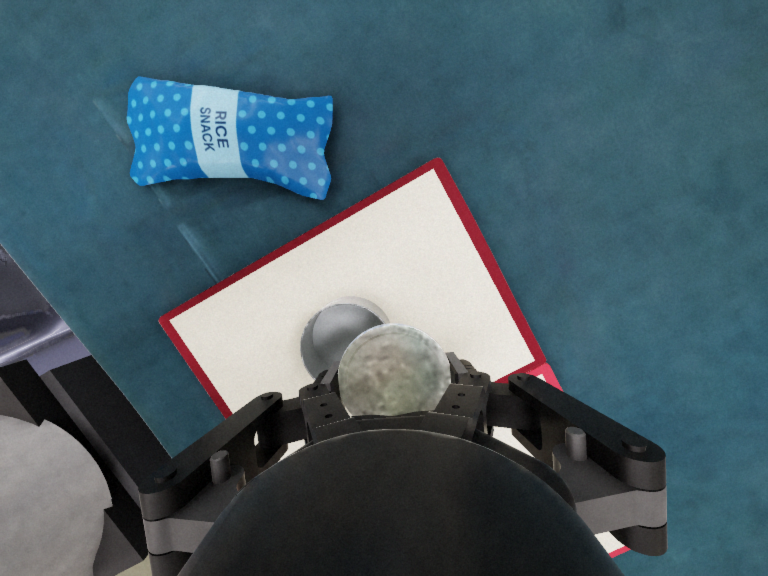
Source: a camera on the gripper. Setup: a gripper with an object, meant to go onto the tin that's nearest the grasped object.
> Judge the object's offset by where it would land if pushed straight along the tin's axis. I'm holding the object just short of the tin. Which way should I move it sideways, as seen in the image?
Left.
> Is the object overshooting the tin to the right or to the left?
right
